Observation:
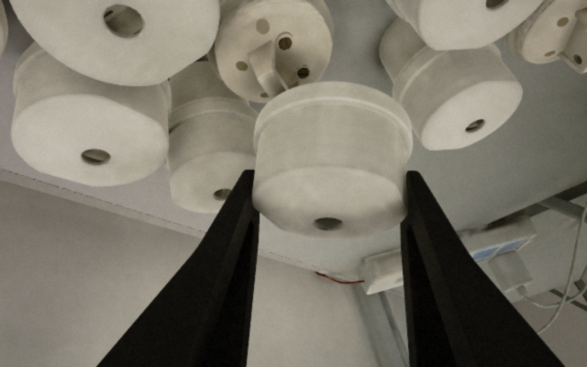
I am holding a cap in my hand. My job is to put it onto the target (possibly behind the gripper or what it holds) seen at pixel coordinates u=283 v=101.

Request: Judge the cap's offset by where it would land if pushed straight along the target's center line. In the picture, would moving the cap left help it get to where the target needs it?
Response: Yes
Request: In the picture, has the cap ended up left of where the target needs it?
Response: No
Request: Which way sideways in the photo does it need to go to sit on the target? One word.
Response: left
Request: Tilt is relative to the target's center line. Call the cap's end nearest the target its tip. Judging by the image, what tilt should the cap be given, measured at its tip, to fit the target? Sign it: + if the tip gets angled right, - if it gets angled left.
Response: -19°
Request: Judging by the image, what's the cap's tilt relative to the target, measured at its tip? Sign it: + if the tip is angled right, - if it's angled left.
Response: 19°
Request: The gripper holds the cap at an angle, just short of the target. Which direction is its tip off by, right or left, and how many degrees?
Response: Right, 19 degrees
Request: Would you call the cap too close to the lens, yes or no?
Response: No
